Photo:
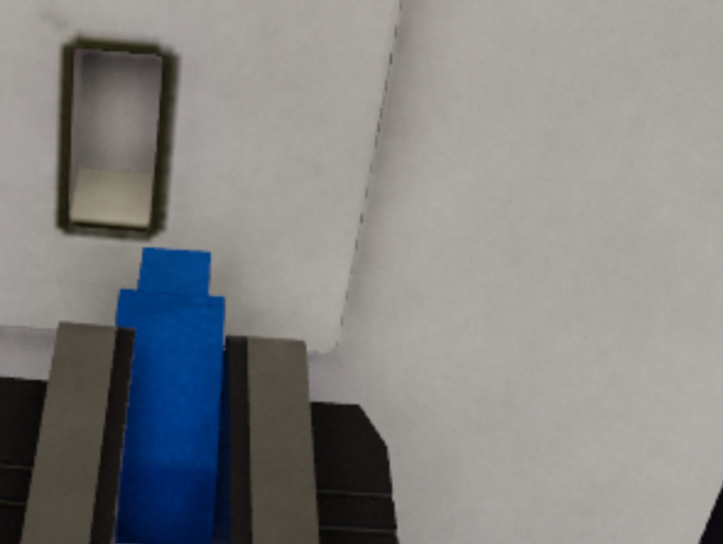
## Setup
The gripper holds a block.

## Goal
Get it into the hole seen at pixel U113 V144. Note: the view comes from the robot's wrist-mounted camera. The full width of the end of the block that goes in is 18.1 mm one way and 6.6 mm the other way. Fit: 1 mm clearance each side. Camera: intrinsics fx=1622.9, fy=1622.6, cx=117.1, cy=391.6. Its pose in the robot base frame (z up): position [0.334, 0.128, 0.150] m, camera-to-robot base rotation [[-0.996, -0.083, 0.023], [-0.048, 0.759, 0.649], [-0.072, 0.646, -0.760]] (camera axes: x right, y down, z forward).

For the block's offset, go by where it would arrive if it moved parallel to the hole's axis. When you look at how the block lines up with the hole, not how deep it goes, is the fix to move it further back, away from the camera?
No
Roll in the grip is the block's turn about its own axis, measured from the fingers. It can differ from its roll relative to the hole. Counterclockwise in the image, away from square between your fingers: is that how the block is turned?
Yes
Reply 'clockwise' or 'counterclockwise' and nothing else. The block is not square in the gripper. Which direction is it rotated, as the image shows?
counterclockwise
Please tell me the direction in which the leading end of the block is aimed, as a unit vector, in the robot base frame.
[0.00, 0.01, -1.00]
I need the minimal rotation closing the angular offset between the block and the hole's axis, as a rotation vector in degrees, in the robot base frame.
[0, 0, 0]
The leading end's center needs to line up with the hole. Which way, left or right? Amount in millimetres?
Left, 7.8 mm
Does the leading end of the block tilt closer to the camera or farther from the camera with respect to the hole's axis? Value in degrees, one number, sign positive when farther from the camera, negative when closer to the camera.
0.3
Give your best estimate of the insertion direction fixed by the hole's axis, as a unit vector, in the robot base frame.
[0.00, 0.00, -1.00]
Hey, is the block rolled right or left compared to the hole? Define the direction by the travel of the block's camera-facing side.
Left
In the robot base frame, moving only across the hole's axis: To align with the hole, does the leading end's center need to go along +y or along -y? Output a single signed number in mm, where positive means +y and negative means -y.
-11.6
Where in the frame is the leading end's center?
[174, 323]
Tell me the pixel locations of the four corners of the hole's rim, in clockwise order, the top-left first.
[73, 49], [163, 56], [150, 233], [67, 226]
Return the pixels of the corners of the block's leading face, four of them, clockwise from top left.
[142, 246], [211, 249], [204, 395], [140, 392]
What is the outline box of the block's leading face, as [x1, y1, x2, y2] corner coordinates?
[140, 246, 211, 395]
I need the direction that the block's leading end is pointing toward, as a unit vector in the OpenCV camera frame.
[0.07, -0.64, 0.76]
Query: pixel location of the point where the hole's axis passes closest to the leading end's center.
[103, 218]
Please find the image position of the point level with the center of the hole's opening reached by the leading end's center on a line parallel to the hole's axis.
[179, 247]
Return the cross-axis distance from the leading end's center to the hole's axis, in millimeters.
13.8 mm
